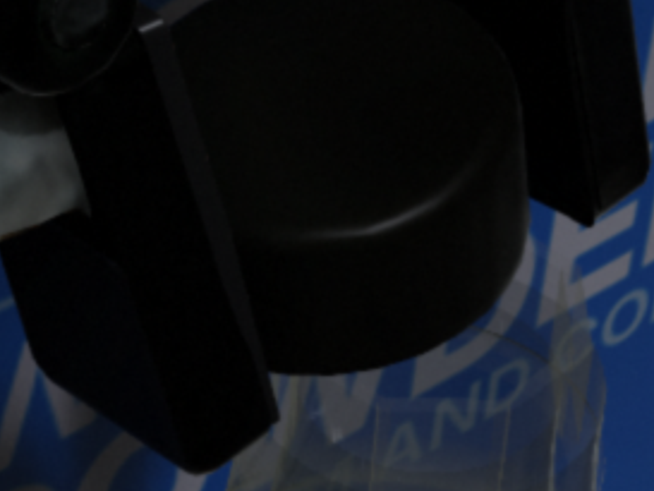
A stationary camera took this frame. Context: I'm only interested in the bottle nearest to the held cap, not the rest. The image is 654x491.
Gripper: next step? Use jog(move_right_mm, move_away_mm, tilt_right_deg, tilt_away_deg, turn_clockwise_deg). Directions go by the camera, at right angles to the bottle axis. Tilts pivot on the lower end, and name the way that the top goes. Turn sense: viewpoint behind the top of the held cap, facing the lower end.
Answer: jog(8.3, -3.0, 8, 6, 0)
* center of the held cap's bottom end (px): (327,229)
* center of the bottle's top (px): (432,304)
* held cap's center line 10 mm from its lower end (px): (317,131)
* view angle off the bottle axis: 49 degrees
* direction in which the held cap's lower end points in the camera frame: [0.07, 0.65, 0.76]
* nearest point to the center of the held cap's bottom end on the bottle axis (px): (436,267)
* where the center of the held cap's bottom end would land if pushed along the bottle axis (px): (324,266)
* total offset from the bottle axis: 8.8 mm
